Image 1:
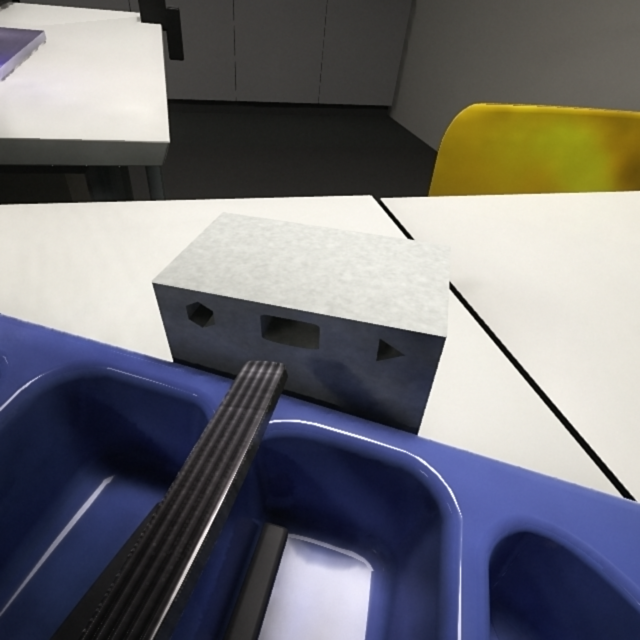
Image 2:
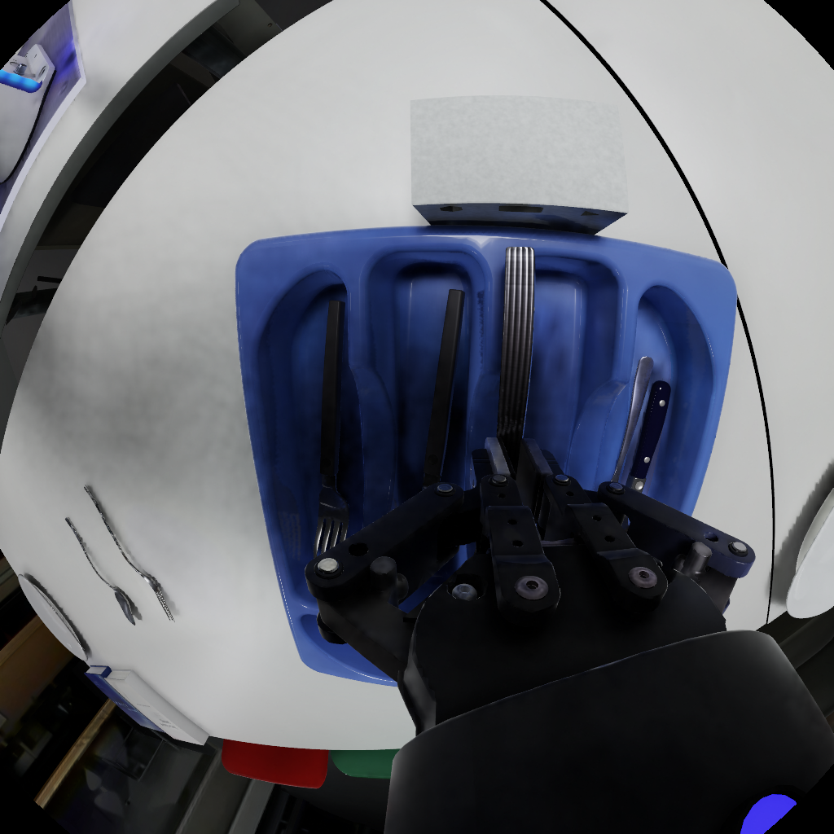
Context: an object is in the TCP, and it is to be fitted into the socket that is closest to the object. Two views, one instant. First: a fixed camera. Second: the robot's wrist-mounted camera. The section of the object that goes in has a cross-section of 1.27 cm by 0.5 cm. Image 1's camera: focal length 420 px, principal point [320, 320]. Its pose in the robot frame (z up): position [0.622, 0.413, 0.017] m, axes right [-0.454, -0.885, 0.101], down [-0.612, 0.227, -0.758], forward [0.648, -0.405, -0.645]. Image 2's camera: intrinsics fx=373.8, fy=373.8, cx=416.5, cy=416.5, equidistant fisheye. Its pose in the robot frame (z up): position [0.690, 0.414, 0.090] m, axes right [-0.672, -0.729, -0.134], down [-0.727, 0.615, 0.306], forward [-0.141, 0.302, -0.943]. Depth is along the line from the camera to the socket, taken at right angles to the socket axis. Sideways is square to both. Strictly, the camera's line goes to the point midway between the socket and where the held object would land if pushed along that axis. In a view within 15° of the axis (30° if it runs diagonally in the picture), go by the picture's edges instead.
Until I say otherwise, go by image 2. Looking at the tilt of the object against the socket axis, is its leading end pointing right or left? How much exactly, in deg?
right, 1°

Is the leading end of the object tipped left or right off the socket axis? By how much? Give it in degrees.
right, 1°

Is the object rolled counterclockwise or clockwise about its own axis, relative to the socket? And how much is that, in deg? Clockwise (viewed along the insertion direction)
counterclockwise, 11°

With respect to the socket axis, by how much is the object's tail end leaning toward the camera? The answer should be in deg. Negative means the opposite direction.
-1

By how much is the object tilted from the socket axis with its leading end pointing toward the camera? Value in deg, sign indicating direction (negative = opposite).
1

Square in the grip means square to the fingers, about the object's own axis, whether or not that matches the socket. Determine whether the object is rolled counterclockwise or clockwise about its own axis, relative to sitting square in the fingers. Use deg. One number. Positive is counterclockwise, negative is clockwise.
20

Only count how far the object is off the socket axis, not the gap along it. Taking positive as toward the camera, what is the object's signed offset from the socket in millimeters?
+2.0 mm

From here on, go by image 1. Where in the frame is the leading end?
[267, 367]

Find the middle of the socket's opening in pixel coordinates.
[289, 332]

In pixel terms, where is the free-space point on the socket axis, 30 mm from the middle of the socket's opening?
[251, 411]

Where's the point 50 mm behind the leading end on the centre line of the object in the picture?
[162, 567]

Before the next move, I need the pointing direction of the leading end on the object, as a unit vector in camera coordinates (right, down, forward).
[0.28, -0.61, 0.74]

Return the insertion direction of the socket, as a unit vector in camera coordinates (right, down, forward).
[0.25, -0.61, 0.75]

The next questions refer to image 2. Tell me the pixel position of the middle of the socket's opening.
[520, 209]

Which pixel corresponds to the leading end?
[520, 247]

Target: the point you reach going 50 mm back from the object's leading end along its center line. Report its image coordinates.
[515, 367]

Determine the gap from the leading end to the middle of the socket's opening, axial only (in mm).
16.8 mm

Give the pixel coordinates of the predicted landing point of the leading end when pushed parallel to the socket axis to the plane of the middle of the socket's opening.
[519, 208]

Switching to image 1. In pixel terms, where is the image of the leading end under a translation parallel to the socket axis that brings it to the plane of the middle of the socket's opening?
[287, 327]
